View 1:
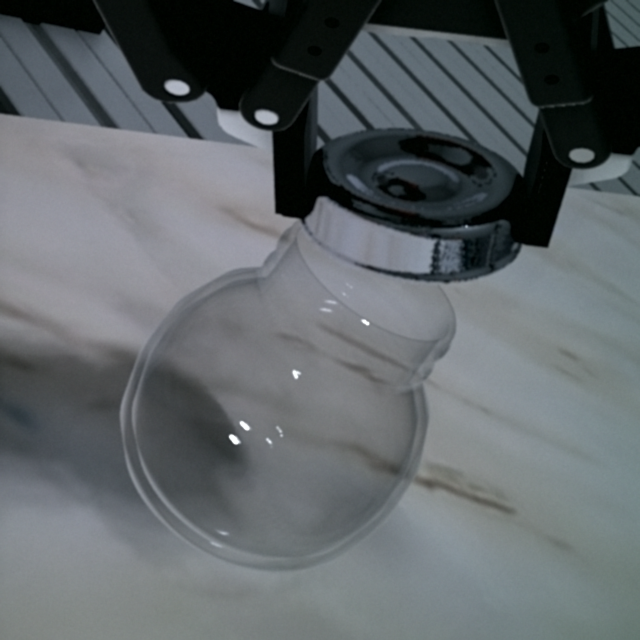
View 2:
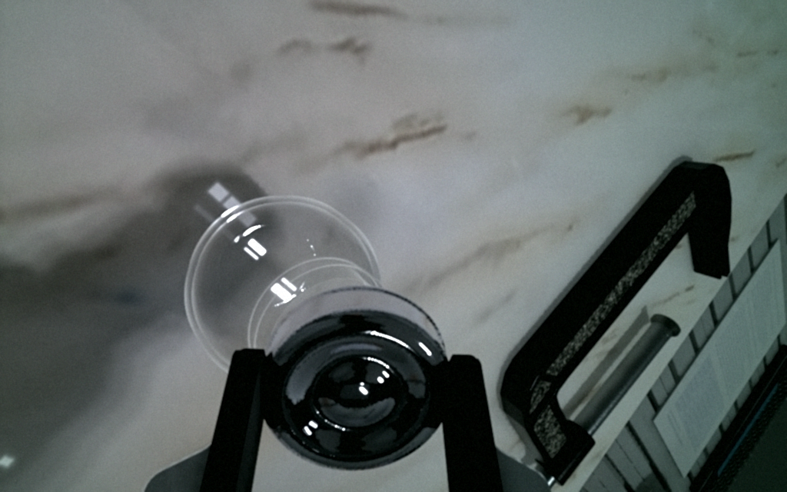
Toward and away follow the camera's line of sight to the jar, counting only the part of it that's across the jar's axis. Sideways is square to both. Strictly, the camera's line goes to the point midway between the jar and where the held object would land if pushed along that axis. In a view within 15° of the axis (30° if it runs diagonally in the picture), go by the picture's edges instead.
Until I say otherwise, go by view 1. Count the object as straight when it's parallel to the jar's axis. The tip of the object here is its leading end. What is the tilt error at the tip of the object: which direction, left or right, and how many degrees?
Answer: Right, 23.9°
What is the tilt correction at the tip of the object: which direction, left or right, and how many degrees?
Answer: Left, 23.9°
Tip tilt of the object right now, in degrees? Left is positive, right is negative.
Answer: -23.9°
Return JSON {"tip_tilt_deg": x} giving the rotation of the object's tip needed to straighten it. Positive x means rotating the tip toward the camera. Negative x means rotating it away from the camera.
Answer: {"tip_tilt_deg": 9.2}
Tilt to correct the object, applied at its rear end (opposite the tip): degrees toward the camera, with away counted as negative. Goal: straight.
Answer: -9.2°
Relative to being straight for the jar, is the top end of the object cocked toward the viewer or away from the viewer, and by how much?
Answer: Toward the viewer, 9.2°
